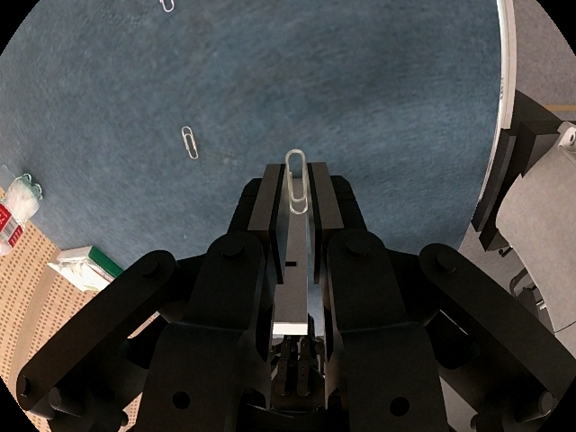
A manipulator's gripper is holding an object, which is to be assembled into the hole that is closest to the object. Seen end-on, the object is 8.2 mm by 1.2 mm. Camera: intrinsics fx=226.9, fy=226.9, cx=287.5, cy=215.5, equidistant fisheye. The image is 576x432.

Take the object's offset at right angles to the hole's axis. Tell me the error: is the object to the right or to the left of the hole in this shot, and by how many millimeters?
To the right, 8 millimeters
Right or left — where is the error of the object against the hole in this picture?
Right
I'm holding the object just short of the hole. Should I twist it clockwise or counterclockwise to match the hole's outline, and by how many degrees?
Clockwise, 11 degrees.
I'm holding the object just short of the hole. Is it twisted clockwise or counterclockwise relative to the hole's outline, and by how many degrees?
Counterclockwise, 11 degrees.
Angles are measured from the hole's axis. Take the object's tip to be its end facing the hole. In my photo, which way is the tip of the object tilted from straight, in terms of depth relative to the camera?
Toward the camera
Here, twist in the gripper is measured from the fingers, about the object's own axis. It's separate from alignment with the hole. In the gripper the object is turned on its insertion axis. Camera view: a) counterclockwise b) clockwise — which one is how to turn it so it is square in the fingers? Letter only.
b
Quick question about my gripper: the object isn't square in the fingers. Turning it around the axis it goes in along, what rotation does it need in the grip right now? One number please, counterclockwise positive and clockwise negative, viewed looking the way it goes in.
-10°
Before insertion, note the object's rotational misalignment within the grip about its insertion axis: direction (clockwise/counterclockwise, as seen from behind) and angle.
Counterclockwise, 10°
